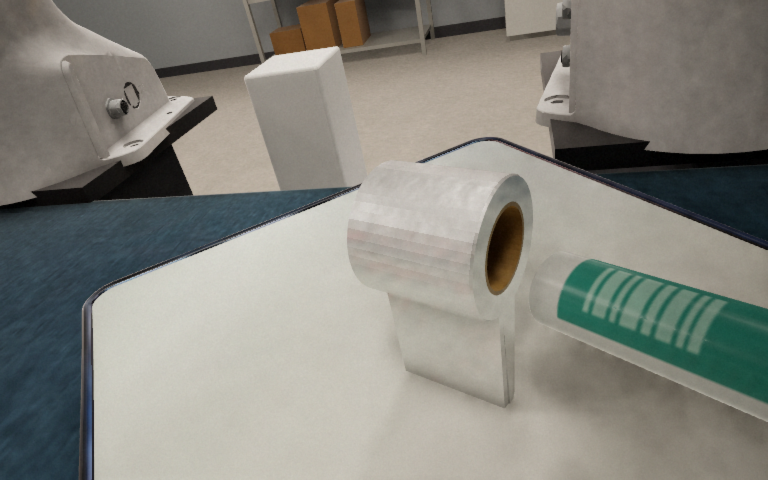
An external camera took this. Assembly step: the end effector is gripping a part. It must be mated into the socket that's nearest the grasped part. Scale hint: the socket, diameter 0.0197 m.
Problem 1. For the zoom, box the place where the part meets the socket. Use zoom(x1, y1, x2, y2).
zoom(318, 30, 768, 480)
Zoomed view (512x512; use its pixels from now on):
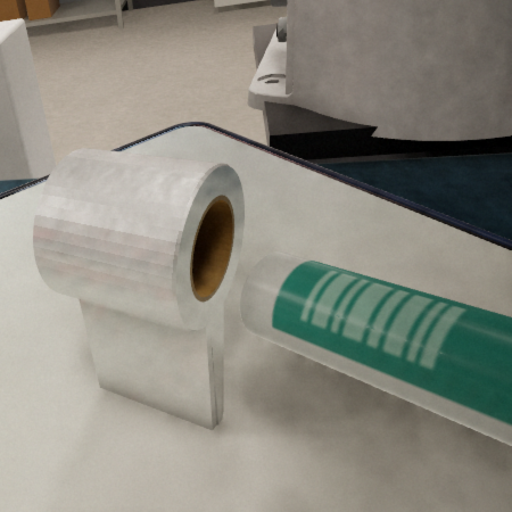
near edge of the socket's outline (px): x=195, y=243
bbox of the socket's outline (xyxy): [192, 200, 232, 297]
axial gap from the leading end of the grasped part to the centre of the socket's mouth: 11.2 mm

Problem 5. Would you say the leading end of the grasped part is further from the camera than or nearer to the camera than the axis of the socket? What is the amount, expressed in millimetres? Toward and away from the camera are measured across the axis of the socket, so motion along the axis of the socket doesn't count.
further, 3.7 mm

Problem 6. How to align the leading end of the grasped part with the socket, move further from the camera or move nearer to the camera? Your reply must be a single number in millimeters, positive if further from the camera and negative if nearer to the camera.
-3.7
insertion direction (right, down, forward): [-0.81, -0.18, 0.56]

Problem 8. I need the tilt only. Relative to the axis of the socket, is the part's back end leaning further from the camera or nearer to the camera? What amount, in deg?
nearer, 19 deg

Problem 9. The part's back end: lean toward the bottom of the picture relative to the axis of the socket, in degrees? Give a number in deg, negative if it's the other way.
5

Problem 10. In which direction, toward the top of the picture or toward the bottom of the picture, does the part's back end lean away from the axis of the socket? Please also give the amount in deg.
down, 5 deg
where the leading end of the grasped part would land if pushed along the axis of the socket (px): x=213, y=280
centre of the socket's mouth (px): x=213, y=249
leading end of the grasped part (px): x=267, y=292
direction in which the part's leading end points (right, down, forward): [-0.57, -0.22, 0.79]
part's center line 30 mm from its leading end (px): x=429, y=350
